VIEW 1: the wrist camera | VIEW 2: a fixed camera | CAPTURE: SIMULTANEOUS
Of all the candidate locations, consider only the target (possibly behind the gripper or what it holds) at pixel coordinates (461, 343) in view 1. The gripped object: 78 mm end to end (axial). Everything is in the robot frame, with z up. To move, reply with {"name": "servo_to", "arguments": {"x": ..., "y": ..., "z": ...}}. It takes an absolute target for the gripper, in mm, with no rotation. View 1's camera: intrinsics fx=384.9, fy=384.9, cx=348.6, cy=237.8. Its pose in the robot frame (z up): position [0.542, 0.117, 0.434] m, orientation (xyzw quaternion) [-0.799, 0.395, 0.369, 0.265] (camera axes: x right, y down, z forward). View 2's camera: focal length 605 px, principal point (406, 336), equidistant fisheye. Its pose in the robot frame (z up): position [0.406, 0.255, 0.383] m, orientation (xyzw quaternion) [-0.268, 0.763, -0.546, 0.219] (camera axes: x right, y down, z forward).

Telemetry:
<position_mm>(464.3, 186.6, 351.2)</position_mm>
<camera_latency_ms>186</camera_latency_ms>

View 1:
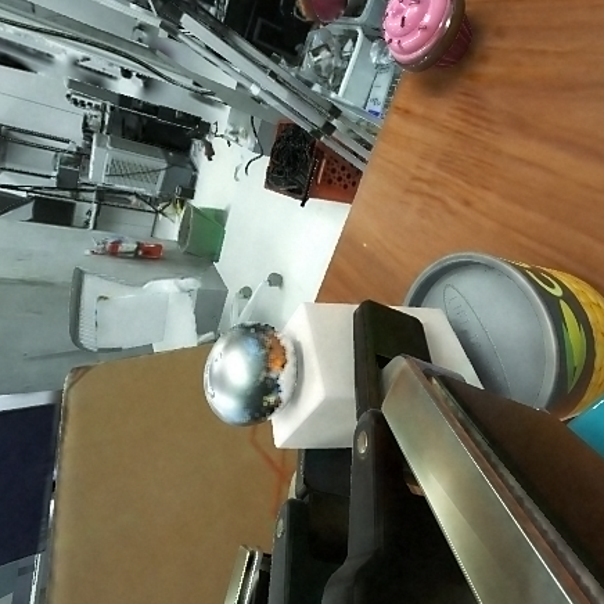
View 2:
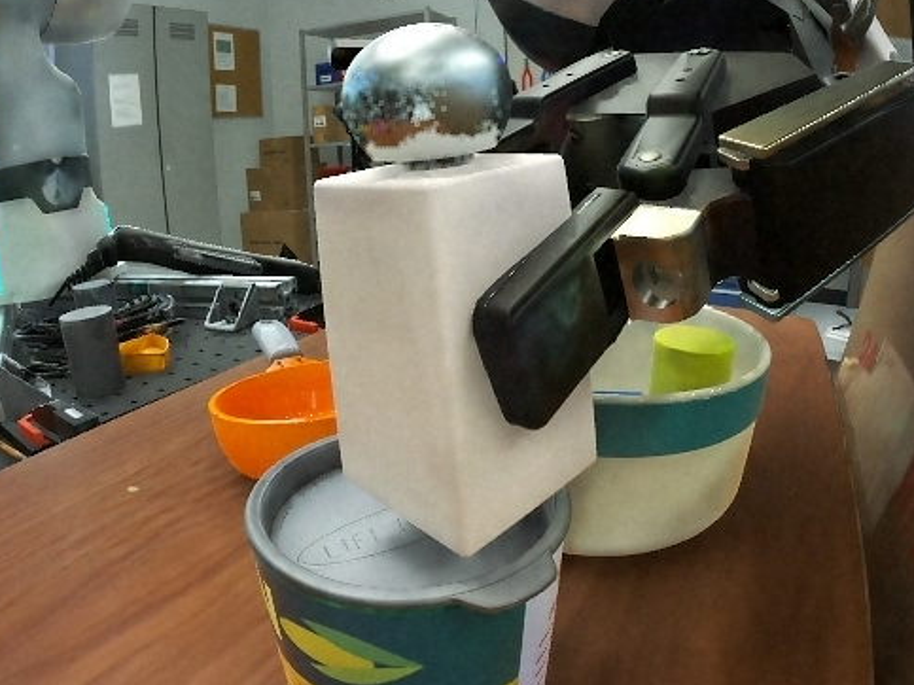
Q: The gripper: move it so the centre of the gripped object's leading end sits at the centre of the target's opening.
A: {"name": "servo_to", "arguments": {"x": 477.5, "y": 189.7, "z": 343.2}}

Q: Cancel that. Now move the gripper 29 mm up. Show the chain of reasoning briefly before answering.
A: Now at (464.3, 186.6, 351.2)
Move by (0.0, 0.0, 29.0)
x: 464.3 + 0.0 = 464.3
y: 186.6 + 0.0 = 186.6
z: 351.2 + 29.0 = 380.2
Answer: {"name": "servo_to", "arguments": {"x": 464.3, "y": 186.6, "z": 380.2}}
